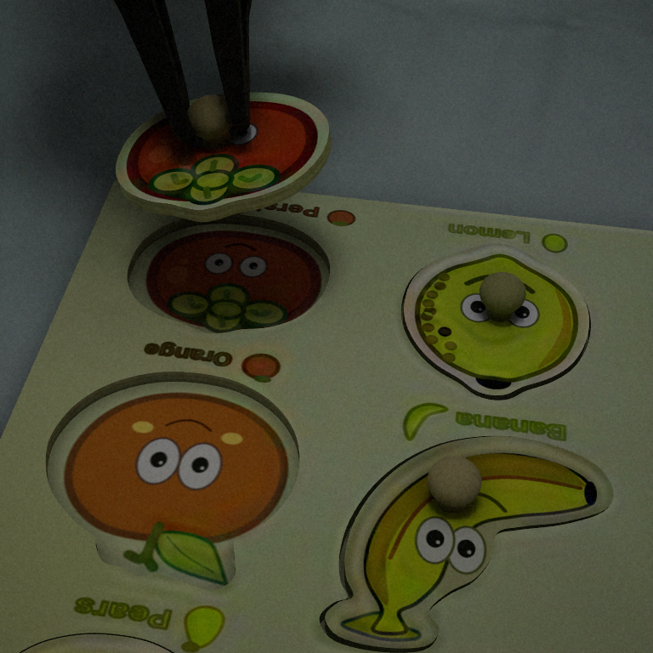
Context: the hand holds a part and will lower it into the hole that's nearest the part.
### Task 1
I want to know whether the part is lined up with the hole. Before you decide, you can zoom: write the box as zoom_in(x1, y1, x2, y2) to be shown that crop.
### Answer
zoom_in(0, 90, 350, 440)
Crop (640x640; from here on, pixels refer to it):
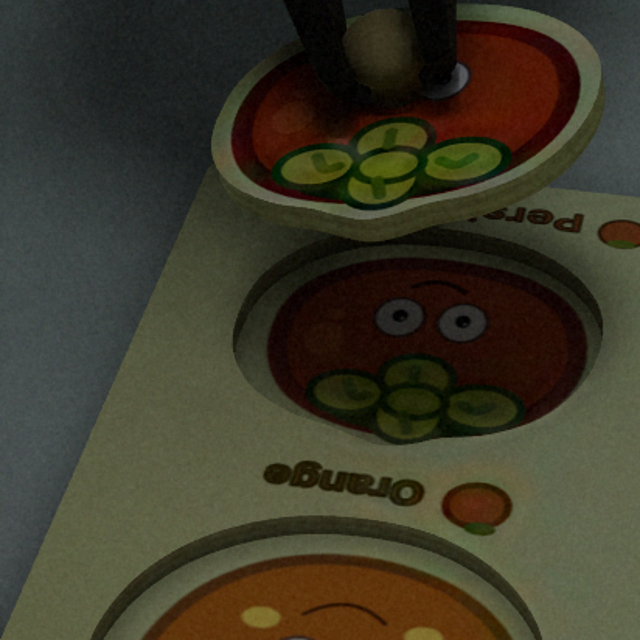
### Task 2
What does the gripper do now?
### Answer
Tilt the part's rear end 11° right, pivoting on its bottom. Shift the part 2.1 mm farther from the camera. Then slide it straight in.
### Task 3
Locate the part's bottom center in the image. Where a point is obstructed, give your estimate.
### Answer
(411, 126)
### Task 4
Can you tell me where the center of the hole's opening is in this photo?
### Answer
(418, 327)
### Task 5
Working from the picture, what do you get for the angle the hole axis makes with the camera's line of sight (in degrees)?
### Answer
48°
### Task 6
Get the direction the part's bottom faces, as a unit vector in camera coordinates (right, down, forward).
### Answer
[0.16, 0.70, 0.69]
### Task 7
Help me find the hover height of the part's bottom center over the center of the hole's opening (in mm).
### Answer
38.7 mm
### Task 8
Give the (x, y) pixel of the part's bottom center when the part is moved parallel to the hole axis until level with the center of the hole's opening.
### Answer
(420, 337)
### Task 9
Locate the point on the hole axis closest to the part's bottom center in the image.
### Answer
(409, 117)
